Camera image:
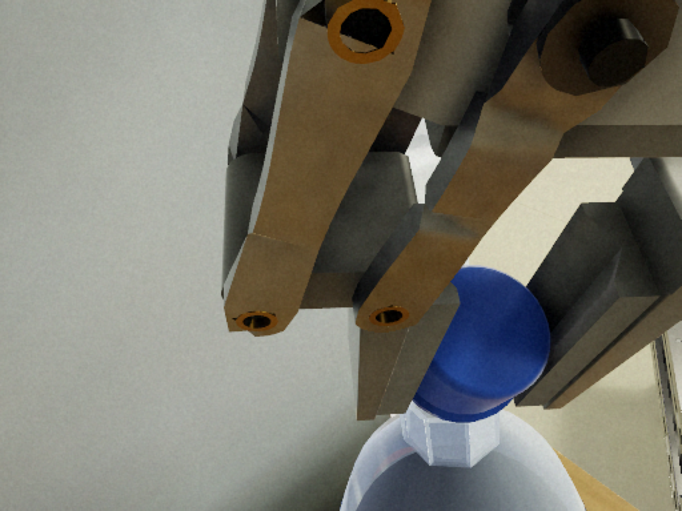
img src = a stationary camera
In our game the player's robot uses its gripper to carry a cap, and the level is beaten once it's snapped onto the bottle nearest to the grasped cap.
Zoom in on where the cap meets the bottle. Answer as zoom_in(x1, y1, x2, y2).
zoom_in(380, 251, 640, 511)
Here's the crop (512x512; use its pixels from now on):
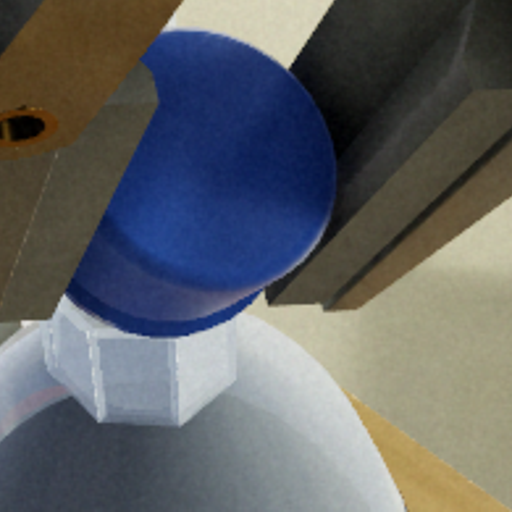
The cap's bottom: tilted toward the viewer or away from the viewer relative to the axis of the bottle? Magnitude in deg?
away, 27 degrees
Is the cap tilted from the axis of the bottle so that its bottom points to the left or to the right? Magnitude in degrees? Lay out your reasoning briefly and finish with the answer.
Bottom at [151, 202]
20 mm back along its center line: [198, 156]
If it were straight, that would be at [143, 87]
The difference has a component of 48.1 px to the right
At about 8.86 px/mm, that's 48.1 / 8.86 = 5.4 mm
Its upper end leans asin(5.4 / 20) = 16° that way, so its bottom points to the left
Final answer: left, 16 degrees
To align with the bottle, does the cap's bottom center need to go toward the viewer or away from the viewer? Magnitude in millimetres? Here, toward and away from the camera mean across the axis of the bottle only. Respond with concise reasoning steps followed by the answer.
Bottom at [151, 202], bottle at [132, 255]
Gap along the axis ≈ 9.1 mm
Pushed straight on, it lands at [154, 248]
Its miss has a component of 6.1 px away from the viewer
Scale that way ≈ 5.92 px/mm
Offset = 6.1 / 5.92 = 1.0 mm
Final answer: toward, 1.0 mm
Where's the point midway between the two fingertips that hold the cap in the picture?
[146, 232]
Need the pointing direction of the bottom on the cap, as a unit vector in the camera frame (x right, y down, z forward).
[-0.08, 0.42, 0.91]
